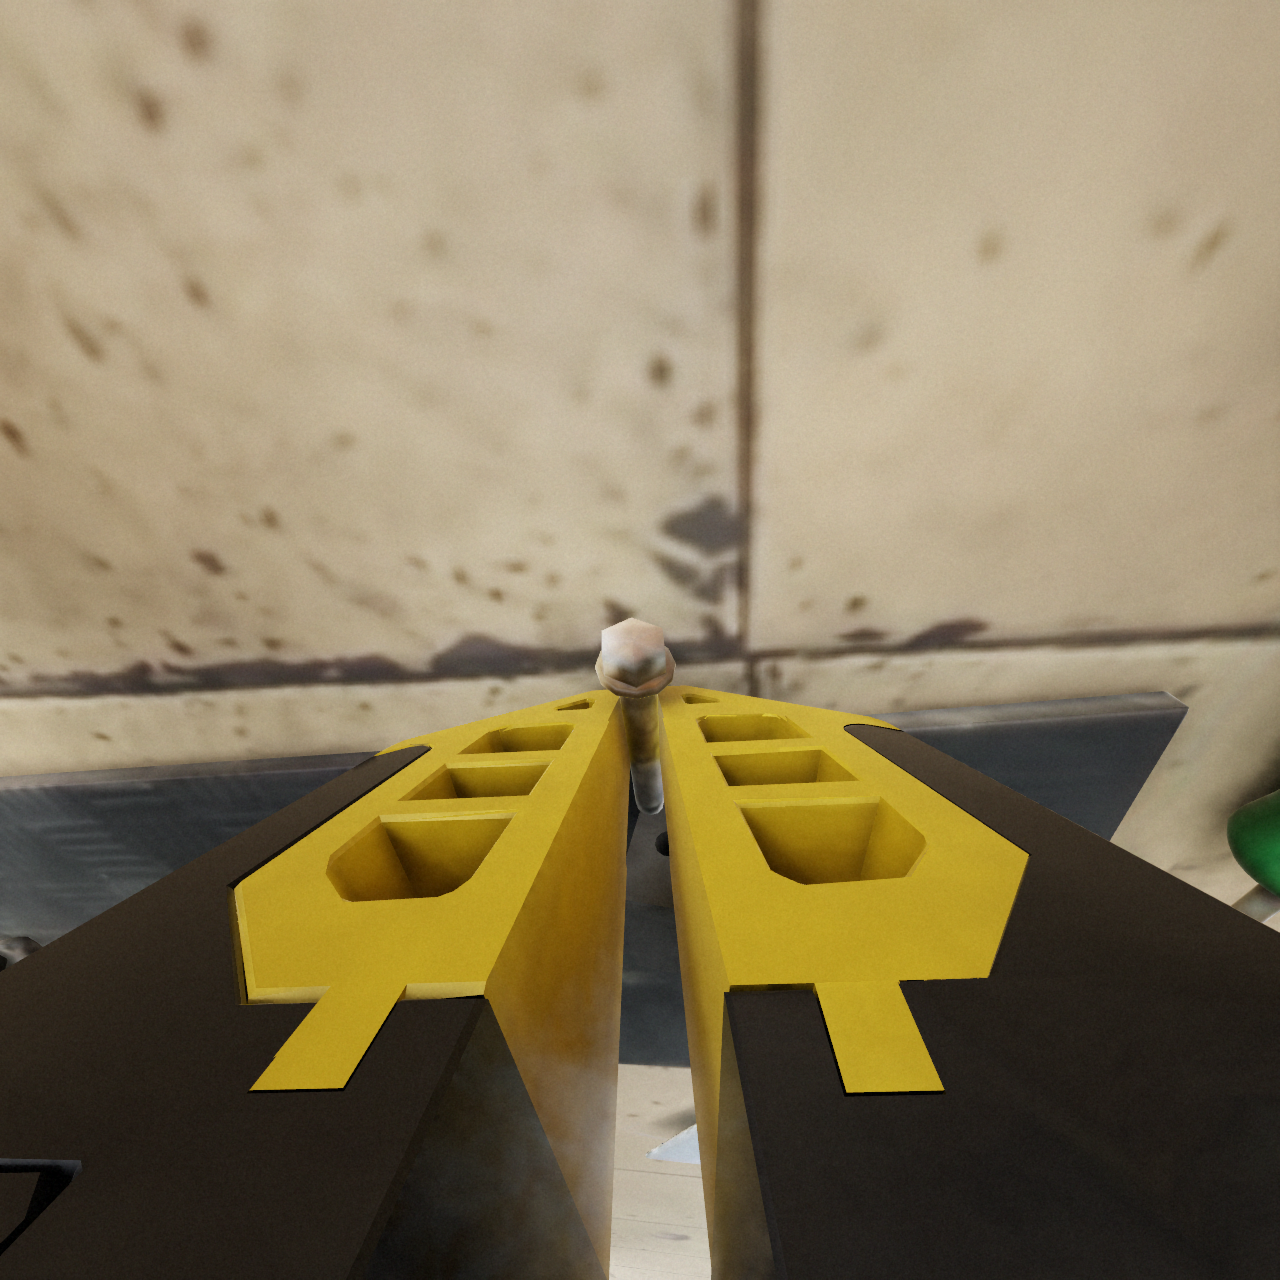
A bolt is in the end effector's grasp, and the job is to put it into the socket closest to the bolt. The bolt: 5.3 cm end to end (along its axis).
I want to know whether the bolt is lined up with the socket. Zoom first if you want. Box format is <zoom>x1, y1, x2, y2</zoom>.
<zoom>570, 650, 800, 880</zoom>
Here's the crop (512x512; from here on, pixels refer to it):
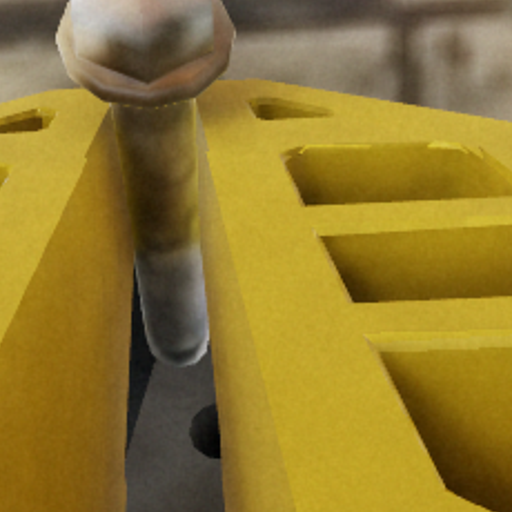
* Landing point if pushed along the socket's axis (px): [194, 410]
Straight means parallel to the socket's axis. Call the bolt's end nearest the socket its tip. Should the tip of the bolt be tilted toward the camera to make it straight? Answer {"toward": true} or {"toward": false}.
{"toward": true}
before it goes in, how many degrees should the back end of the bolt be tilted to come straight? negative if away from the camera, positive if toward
-16.3°
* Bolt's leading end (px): [177, 338]
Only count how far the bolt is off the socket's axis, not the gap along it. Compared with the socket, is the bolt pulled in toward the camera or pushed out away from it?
Pushed out
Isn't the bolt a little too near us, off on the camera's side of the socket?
No
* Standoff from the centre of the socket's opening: 12 mm
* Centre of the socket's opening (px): [221, 430]
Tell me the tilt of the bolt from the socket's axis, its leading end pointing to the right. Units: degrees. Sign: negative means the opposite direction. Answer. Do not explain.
-3.3
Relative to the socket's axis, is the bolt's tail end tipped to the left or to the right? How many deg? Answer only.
3.3 degrees right
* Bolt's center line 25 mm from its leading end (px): [164, 210]
